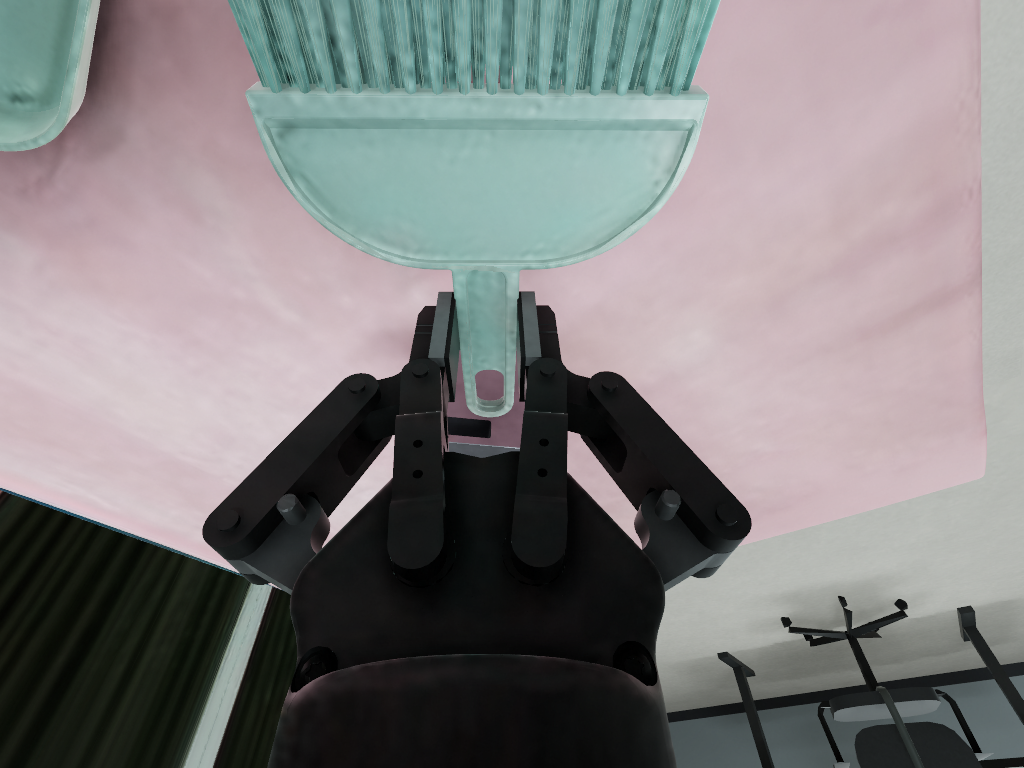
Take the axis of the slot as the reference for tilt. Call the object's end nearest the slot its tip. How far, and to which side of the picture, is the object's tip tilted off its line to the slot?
8.5° to the right

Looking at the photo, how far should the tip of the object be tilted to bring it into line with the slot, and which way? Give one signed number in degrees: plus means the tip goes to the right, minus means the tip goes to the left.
-8.5°

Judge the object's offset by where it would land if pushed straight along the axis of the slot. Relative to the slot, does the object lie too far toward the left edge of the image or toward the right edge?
It lies too far toward the right edge.

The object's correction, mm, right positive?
-10.2 mm

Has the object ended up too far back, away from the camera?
No

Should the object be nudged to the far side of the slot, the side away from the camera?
Yes
